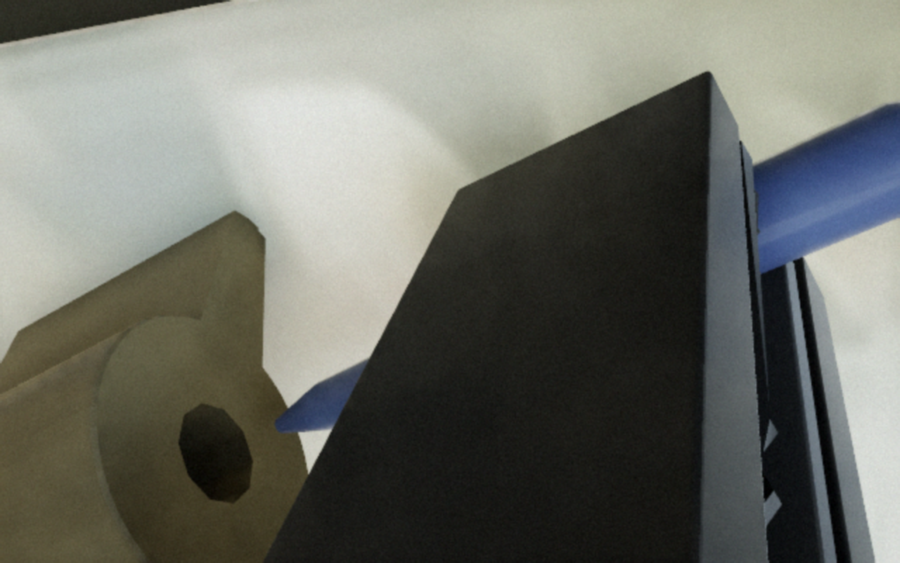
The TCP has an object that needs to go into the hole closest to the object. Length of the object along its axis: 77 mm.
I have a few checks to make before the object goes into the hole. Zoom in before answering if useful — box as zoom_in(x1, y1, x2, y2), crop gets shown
zoom_in(150, 323, 390, 563)
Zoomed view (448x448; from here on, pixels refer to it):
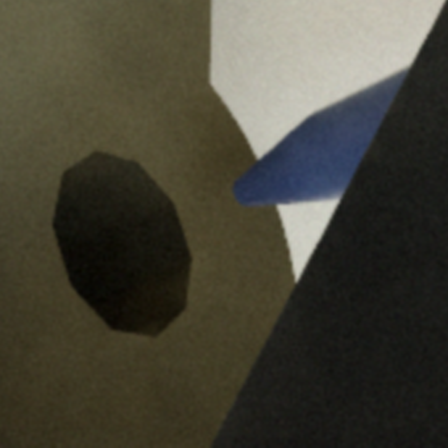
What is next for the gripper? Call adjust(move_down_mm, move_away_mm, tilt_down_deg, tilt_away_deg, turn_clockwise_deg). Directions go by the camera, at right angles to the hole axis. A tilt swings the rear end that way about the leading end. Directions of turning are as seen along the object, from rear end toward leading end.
adjust(-0.1, -6.0, 0, 4, 0)
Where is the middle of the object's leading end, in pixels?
(243, 192)
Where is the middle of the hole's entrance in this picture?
(125, 242)
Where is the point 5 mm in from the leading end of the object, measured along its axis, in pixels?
(301, 167)
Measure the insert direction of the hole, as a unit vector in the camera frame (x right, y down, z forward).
[-0.85, 0.40, 0.34]
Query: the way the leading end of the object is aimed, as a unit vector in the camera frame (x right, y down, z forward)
[-0.83, 0.39, 0.40]
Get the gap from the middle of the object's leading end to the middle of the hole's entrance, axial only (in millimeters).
5
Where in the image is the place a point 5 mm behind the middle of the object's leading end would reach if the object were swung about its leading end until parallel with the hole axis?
(303, 166)
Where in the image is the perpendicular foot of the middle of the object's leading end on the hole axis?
(192, 213)
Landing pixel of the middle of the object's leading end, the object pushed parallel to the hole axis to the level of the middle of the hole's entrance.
(179, 220)
